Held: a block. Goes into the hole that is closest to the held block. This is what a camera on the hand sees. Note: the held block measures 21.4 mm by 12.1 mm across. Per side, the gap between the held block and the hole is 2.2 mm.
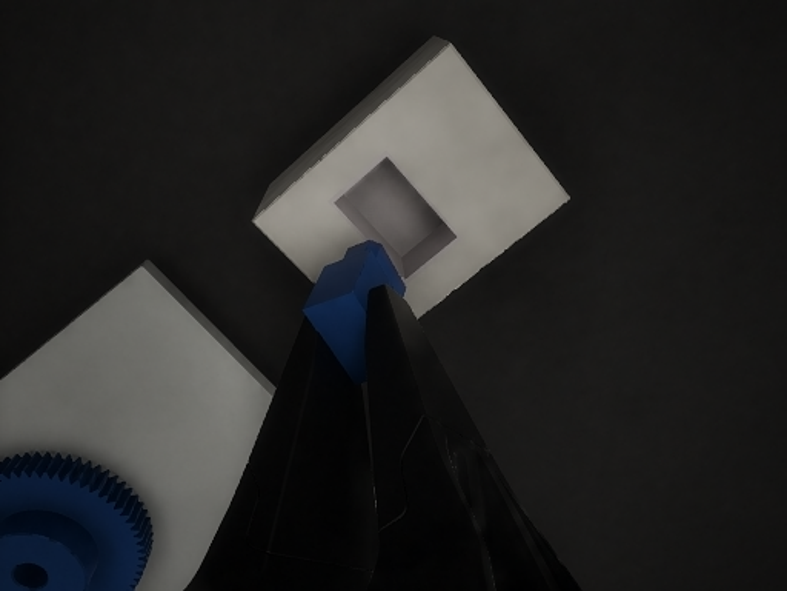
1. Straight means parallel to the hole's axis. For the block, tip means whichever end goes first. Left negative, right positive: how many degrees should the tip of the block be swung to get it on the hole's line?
-14°

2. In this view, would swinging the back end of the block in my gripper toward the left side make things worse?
Yes

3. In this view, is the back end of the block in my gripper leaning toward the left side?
Yes

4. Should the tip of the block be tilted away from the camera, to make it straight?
Yes

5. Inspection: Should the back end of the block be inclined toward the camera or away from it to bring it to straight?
The back end should be inclined 10° toward the camera.

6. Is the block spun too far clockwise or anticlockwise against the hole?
clockwise

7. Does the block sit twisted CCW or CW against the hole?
It sits twisted 14° CW.

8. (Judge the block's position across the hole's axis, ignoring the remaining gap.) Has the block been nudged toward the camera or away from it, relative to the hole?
Away from it

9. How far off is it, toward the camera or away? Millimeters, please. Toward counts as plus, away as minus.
-10.7 mm

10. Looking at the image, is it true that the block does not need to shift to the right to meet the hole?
No
